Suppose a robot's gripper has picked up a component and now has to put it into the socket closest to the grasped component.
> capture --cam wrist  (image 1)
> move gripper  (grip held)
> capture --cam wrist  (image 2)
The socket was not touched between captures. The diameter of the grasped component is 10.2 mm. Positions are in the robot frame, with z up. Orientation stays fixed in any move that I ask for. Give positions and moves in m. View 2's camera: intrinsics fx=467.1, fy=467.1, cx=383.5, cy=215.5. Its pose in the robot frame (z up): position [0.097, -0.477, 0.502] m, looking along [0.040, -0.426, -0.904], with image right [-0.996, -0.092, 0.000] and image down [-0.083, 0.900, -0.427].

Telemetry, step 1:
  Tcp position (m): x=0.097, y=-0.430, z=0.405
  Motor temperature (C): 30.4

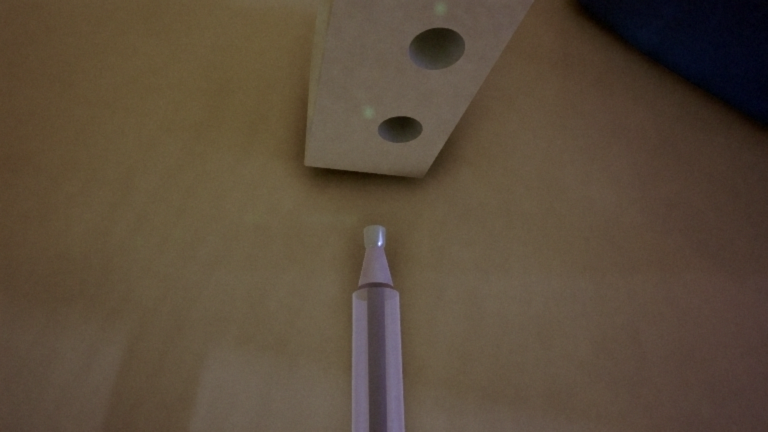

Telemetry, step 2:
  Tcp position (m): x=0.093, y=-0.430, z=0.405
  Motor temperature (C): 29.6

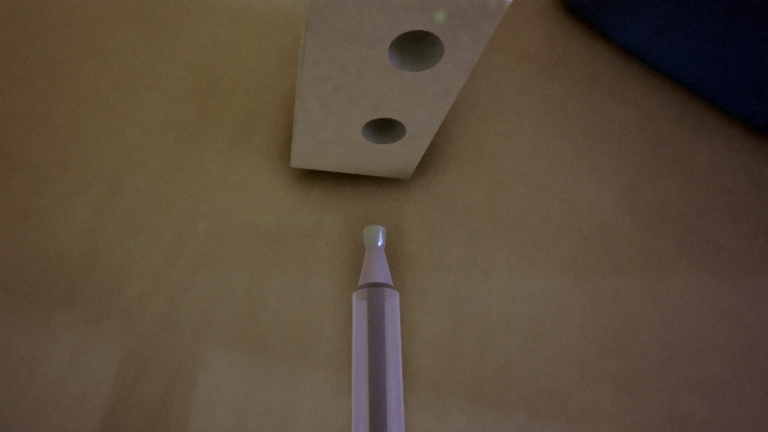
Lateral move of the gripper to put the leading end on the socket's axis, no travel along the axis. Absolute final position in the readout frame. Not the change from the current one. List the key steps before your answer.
Now at x=0.093, y=-0.430, z=0.405
Move by x=-0.003, y=0.000, z=-0.003
x: 0.093 - 0.003 = 0.090
y: -0.430 + 0.000 = -0.430
z: 0.405 - 0.003 = 0.402
Answer: x=0.090, y=-0.430, z=0.402
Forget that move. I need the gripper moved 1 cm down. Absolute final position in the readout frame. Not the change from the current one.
x=0.093, y=-0.430, z=0.395
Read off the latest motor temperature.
29.6 C
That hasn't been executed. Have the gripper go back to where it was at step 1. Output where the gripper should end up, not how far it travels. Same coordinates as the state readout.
x=0.097, y=-0.430, z=0.405
